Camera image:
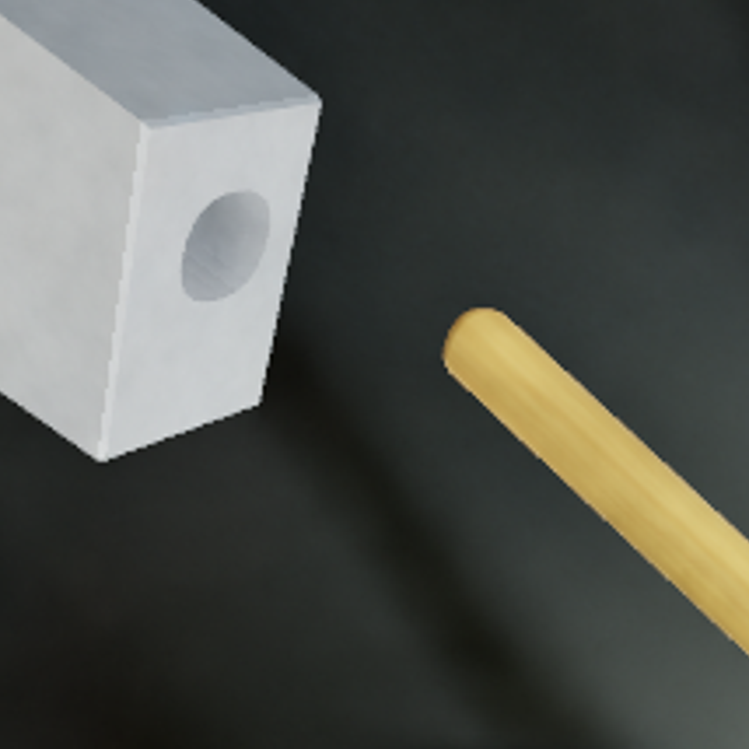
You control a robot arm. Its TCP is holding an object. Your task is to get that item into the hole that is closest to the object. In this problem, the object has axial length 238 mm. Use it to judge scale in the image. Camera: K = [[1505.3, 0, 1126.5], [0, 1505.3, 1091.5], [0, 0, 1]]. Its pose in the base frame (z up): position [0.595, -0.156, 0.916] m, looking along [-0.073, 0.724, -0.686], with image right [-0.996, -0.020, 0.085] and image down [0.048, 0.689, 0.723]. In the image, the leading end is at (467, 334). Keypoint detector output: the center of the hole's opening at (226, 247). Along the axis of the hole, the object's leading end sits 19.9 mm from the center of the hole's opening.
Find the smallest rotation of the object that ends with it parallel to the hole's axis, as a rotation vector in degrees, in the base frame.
[-5, -9, 2]
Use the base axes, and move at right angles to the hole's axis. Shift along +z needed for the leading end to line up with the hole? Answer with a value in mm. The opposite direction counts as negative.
3.6
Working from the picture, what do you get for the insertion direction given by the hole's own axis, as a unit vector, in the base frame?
[0.78, -0.51, -0.36]
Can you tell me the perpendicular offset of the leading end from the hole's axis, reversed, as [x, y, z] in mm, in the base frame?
[4.2, 3.9, 3.6]
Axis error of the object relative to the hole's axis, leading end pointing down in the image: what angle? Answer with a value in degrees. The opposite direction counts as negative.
-6
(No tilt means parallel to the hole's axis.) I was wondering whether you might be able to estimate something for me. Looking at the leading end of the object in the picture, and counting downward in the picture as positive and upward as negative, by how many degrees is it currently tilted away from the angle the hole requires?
-6°
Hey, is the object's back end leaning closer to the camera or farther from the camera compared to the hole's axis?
Closer
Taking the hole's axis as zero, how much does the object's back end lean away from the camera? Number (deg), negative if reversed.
-8
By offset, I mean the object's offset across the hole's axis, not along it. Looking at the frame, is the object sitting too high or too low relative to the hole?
Too high
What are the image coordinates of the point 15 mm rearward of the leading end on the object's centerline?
(591, 450)
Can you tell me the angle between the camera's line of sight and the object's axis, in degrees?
60
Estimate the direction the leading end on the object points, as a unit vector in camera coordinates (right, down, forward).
[-0.73, -0.68, -0.06]
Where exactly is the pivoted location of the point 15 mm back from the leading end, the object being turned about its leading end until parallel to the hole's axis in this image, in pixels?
(608, 441)
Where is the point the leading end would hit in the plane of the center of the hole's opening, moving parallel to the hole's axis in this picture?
(270, 184)
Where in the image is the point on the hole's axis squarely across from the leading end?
(423, 394)
